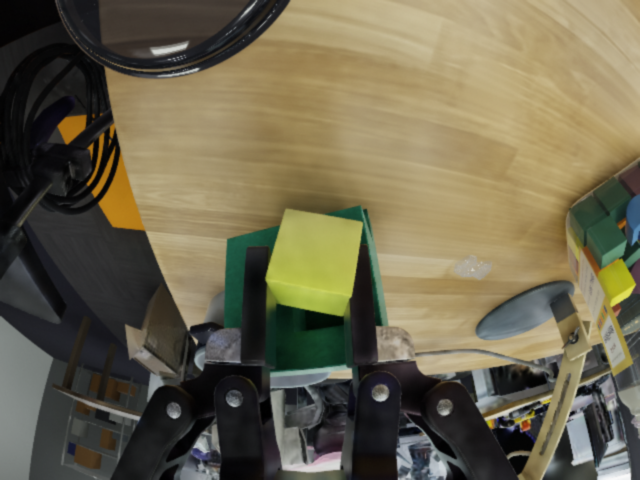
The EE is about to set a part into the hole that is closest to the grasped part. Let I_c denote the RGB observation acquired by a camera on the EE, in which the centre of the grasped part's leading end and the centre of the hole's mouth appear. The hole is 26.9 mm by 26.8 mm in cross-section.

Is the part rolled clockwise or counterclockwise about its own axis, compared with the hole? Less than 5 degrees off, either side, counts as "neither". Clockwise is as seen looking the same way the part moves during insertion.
clockwise
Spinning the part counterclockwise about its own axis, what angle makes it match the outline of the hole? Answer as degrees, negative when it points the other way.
17
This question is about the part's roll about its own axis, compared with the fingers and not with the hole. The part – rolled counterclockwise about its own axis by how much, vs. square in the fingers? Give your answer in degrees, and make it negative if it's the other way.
-12
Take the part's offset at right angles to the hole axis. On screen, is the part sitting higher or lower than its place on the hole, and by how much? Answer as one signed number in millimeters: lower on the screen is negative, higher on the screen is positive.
+4.7 mm
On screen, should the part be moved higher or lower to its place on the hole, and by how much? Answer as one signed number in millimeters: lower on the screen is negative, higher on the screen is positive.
-4.7 mm
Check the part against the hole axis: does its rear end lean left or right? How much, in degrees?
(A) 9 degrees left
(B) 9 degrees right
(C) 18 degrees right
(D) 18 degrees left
C
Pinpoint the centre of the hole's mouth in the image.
(322, 295)
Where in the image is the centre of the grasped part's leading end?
(315, 278)
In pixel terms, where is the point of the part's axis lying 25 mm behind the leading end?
(316, 250)
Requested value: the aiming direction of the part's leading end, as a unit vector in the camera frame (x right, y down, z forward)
[-0.02, 0.46, 0.89]
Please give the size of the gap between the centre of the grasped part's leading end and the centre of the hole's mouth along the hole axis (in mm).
7.5 mm
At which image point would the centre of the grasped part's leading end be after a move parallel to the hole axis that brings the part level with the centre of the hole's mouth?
(321, 284)
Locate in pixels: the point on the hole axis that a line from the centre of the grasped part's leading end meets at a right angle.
(317, 290)
